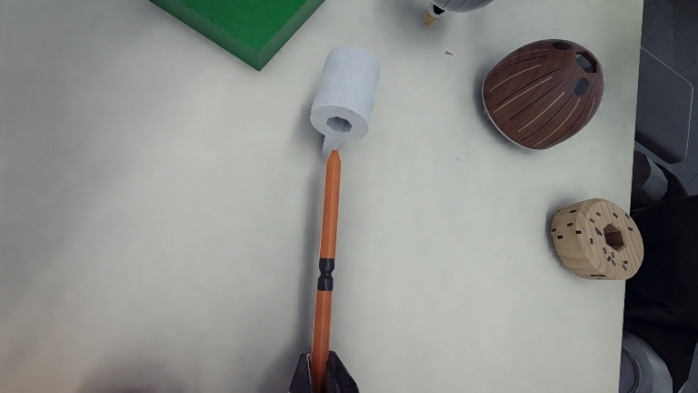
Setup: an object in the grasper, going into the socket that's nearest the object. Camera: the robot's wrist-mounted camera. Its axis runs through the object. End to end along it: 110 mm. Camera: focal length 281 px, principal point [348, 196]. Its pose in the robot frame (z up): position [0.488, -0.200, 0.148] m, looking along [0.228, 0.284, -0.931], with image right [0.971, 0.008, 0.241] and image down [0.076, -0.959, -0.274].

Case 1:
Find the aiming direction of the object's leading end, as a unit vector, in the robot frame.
[0.03, 1.00, 0.09]
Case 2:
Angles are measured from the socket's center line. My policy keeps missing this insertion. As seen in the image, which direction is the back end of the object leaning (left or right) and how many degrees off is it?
Right, 9 degrees
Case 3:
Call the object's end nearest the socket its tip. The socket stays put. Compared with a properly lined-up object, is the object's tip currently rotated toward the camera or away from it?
The tip is rotated 6° toward the camera.
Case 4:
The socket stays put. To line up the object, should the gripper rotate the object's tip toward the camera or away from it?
Rotate the tip 6° away from the camera.
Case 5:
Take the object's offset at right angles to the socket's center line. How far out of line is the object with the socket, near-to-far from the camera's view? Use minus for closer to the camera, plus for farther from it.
+6 mm
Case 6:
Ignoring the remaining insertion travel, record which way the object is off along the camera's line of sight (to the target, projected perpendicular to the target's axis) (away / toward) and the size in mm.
Away, 6 mm
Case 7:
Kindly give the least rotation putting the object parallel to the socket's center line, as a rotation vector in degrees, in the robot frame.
[-5, 1, -9]
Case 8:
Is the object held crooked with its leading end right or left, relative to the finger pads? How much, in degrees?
0°
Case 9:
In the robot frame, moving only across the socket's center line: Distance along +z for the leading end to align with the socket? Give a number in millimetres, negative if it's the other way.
6
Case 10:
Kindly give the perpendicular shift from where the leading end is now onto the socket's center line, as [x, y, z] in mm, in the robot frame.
[-1.3, 0.3, 6.2]
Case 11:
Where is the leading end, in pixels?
[334, 150]
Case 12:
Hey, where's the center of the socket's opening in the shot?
[339, 124]
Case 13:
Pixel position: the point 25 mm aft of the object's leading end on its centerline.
[330, 203]
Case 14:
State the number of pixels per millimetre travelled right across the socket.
2.2
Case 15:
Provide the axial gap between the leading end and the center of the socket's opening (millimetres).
10
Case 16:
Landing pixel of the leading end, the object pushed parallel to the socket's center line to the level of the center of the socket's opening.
[339, 132]
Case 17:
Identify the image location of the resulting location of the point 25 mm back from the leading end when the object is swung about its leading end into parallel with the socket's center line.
[322, 201]
